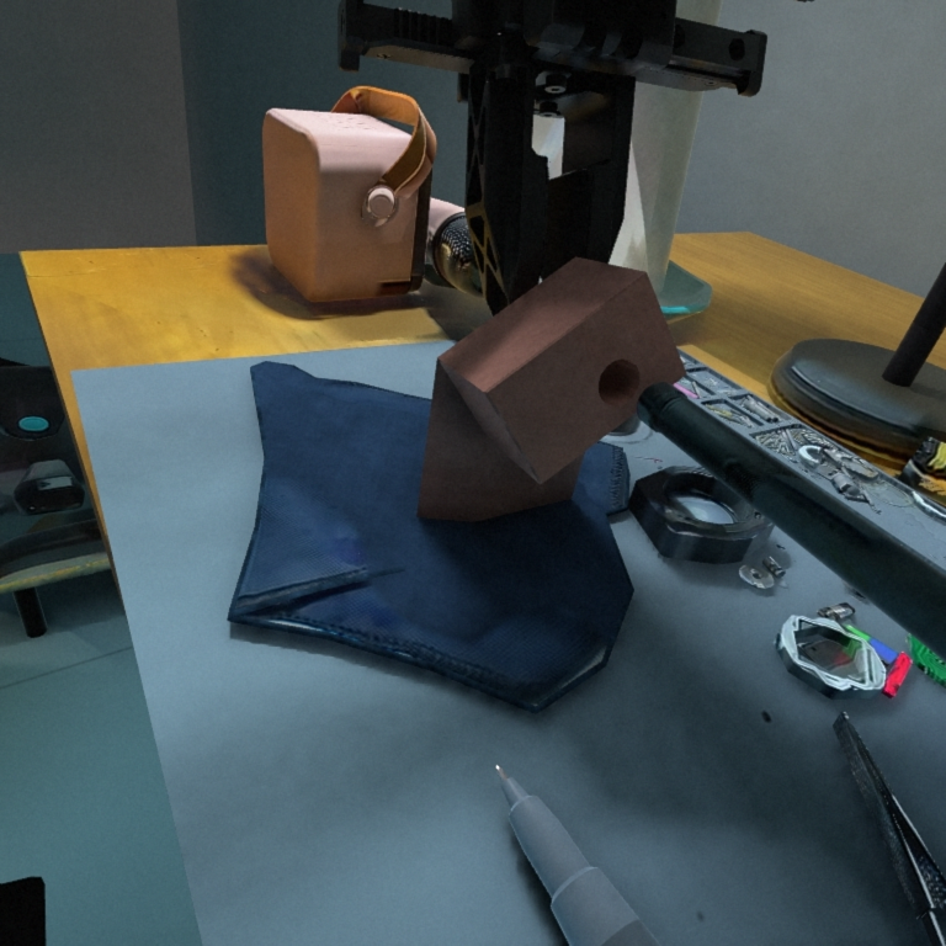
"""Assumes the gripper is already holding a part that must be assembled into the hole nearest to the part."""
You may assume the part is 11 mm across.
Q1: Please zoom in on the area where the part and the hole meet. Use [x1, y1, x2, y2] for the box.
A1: [550, 330, 750, 530]
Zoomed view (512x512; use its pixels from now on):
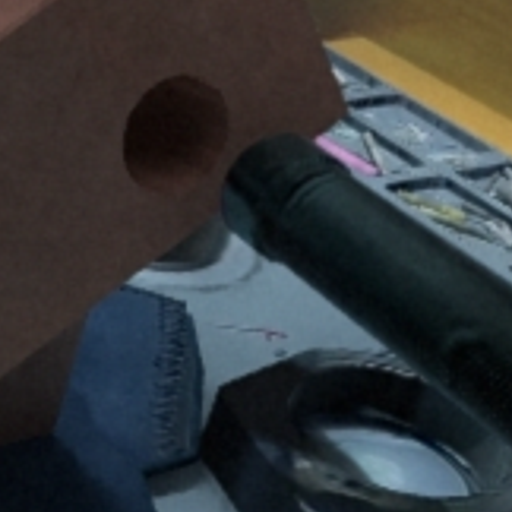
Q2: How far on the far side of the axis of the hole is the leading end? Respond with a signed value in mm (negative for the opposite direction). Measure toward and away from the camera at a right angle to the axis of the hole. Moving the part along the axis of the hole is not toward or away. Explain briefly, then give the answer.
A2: Leading end at (266, 183), hole at (176, 135)
Gap along the axis ≈ 7.7 mm
Pushed straight in, it lands at (219, 160)
Its miss has a component of 49.6 px farther from the camera
Scale that way ≈ 8.26 px/mm
Offset = 49.6 / 8.26 = 6.0 mm
Answer: 6.0
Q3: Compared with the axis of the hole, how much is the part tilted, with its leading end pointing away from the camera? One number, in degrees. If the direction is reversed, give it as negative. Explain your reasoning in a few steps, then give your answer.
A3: Leading end at (266, 183)
30 mm back along its center line: (478, 341)
If it were straight, that would be at (492, 293)
The difference has a component of 14.4 px farther from the camera
At about 8.88 px/mm, that's 14.4 / 8.88 = 1.6 mm
Its tail end leans asin(1.6 / 30) = 3° that way, so its leading end points closer to the camera
Answer: -3
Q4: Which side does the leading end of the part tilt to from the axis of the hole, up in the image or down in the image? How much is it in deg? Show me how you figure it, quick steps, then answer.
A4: Leading end at (266, 183)
30 mm back along its center line: (478, 341)
If it were straight, that would be at (492, 293)
The difference has a component of 49.3 px down in the image
At about 12.91 px/mm, that's 49.3 / 12.91 = 3.8 mm
Its tail end leans asin(3.8 / 30) = 7° that way, so its leading end points up in the image
Answer: up, 7°
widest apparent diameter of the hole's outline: 126 px
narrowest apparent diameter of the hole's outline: 99 px
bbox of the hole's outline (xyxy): [122, 73, 229, 195]
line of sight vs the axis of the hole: 37°
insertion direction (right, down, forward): [-0.36, -0.38, 0.85]
